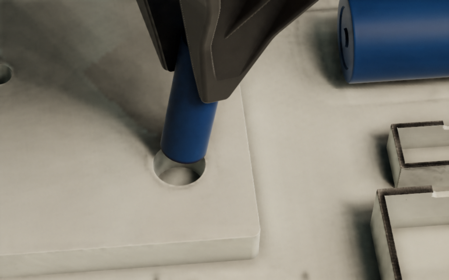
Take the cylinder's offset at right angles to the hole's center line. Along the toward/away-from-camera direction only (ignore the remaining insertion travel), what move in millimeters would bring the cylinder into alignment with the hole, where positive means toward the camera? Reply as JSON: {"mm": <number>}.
{"mm": 3}
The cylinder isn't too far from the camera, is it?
Yes, it is.
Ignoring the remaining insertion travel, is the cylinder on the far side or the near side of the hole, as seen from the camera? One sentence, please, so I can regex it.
It is on the far side.
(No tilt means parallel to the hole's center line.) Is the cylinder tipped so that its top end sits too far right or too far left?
right
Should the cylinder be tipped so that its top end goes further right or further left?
left
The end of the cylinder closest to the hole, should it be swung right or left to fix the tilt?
It should be swung right.
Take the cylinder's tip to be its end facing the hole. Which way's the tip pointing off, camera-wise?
Toward the camera.
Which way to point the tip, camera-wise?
Away from the camera.
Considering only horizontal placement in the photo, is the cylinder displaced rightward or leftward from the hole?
It's displaced rightward.
